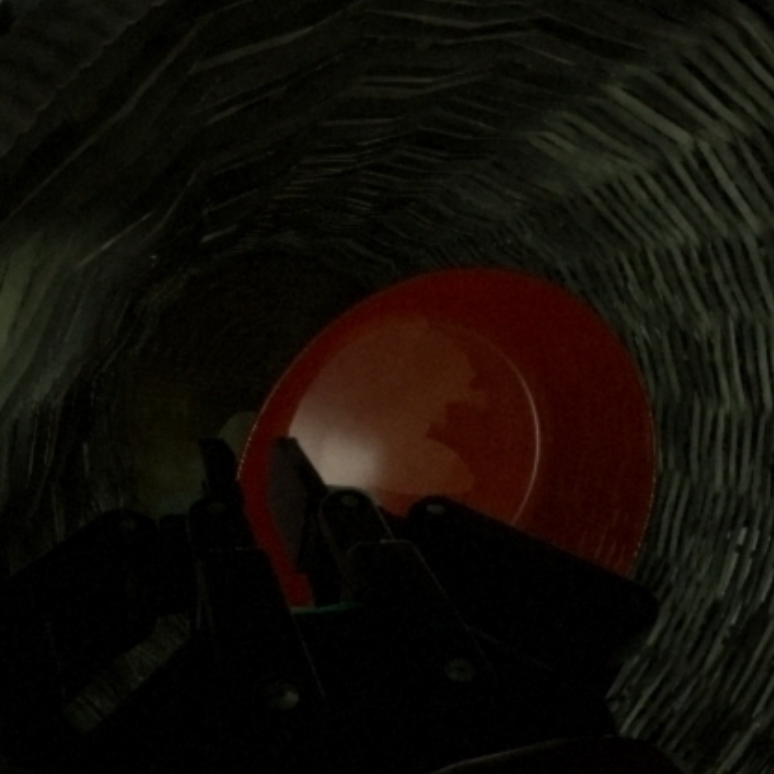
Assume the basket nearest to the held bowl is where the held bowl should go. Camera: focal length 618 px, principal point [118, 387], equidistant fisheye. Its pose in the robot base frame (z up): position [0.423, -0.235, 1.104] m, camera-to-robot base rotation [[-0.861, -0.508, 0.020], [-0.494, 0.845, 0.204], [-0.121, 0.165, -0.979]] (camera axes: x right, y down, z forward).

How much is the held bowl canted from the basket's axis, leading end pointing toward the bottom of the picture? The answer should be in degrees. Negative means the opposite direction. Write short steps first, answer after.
Leading end at [416, 462]
30 mm back along its center line: [447, 494]
If it were straight, that would be at [452, 493]
The difference has a component of 0.2 px toward the bottom of the picture
At about 3.59 px/mm, that's 0.2 / 3.59 = 0.1 mm
Its back end leans asin(0.1 / 30) = 0° that way
=> 0

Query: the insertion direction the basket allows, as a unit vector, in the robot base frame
[0.00, 0.00, -1.00]

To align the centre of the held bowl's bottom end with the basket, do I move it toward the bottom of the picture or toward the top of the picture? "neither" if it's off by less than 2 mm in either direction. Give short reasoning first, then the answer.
Leading end at [416, 462], basket at [371, 493]
Gap along the axis ≈ 35.3 mm
Pushed straight in, it lands at [384, 435]
Its miss has a component of 57.9 px toward the top of the picture
Scale that way ≈ 2.62 px/mm
Offset = 57.9 / 2.62 = 22.1 mm
=> Down

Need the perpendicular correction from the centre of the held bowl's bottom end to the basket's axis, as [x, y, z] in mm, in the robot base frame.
[-8.7, 20.4, 0.0]
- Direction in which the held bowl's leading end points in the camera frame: [0.17, -0.17, 0.97]
